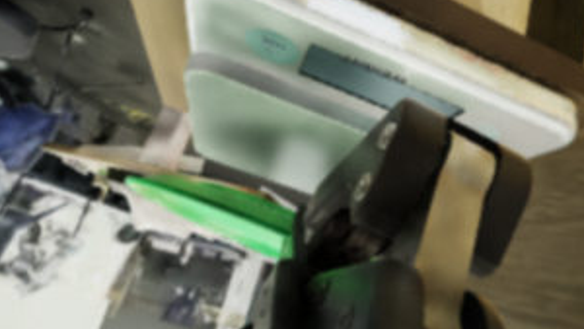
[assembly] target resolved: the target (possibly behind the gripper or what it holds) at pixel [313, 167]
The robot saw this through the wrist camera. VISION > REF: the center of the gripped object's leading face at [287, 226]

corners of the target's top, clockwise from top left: [179, 61], [497, 186], [377, 218], [194, 154]
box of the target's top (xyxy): [179, 61, 497, 218]
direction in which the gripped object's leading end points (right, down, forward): [0.37, -0.88, 0.31]
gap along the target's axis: 39 mm
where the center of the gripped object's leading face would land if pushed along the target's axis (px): [306, 166]
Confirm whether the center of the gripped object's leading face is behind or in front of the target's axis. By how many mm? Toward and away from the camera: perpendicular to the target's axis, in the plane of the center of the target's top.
Can't tell exactly from this view: probably between 7 mm in front and 11 mm behind. A closer look or another angle would help.
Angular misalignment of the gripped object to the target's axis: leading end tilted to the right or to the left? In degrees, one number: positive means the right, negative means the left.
6
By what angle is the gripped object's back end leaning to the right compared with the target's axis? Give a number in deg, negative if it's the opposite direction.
-6
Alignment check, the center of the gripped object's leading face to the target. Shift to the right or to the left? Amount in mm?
right, 4 mm
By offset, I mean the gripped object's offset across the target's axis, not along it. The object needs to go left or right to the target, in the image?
Right
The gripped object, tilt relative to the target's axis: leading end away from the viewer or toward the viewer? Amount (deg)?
0°
